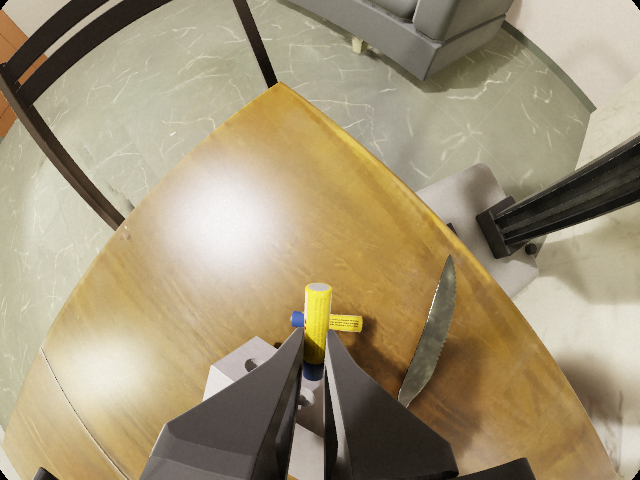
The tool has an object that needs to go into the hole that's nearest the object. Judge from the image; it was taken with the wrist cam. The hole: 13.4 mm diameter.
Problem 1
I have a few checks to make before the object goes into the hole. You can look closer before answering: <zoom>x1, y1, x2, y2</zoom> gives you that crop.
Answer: <zoom>240, 290, 380, 430</zoom>
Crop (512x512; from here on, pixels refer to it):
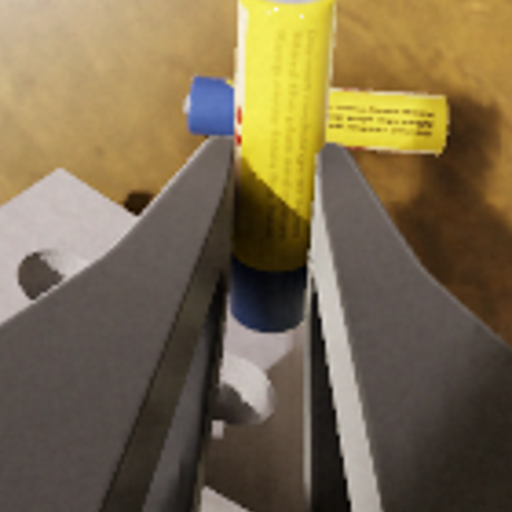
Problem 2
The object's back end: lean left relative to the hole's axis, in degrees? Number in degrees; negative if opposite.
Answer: +18.6
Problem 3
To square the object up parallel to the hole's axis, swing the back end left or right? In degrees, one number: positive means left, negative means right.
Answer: -18.6
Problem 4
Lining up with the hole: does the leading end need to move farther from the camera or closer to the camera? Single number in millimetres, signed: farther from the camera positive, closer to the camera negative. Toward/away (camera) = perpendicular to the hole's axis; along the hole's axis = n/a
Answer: -0.1
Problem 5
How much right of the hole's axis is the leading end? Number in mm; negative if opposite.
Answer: +0.1
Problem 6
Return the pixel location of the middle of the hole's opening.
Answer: (227, 387)
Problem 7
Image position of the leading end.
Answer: (269, 314)
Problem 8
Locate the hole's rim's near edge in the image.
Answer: (210, 417)
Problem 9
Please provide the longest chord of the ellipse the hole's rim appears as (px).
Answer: 103
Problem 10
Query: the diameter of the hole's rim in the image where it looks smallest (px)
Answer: 67
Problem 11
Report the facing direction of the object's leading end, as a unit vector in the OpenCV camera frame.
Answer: [-0.05, 0.98, 0.21]
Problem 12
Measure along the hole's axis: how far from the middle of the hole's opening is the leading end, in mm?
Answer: 14.5 mm
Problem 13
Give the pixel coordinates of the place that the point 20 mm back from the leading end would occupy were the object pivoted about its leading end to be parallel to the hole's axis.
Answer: (334, 195)
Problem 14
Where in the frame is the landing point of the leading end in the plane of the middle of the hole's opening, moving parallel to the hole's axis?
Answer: (228, 387)
